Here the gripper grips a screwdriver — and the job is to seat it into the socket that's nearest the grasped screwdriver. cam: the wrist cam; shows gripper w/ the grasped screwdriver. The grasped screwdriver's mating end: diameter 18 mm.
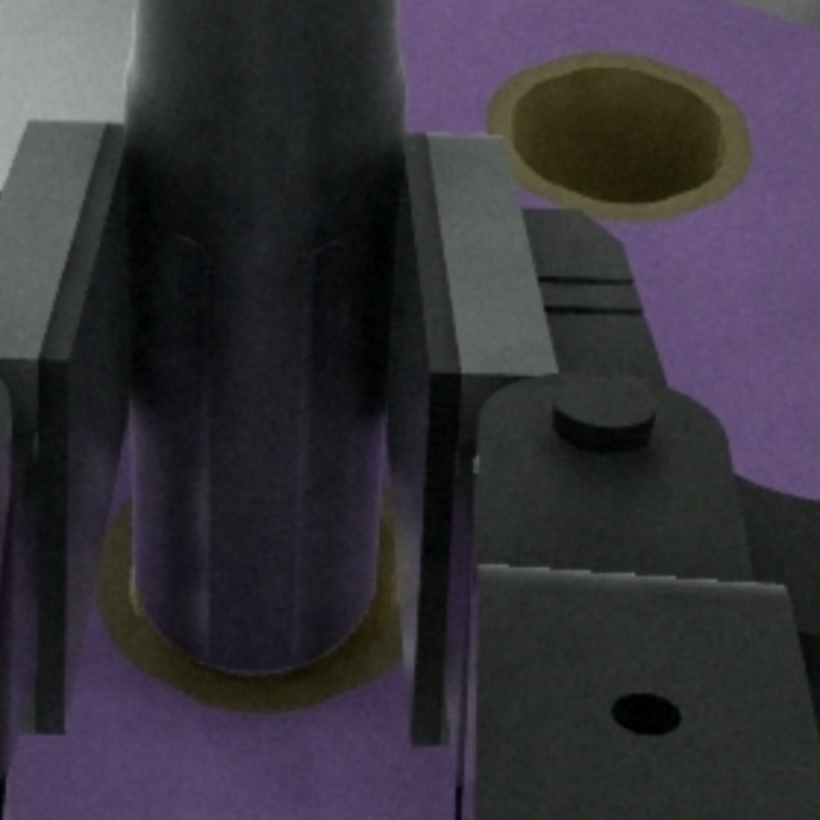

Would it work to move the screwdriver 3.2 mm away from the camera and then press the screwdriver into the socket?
Yes. It's already straight, so go ahead.
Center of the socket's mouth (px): (265, 571)
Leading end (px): (255, 597)
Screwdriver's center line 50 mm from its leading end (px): (266, 58)
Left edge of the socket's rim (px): (127, 570)
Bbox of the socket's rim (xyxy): [129, 469, 399, 683]
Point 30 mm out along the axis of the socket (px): (269, 271)
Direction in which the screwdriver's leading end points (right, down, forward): [-0.04, 0.84, 0.54]
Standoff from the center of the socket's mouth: 0.8 mm
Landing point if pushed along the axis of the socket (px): (255, 604)
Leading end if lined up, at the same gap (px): (265, 563)
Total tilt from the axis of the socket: 1 degree
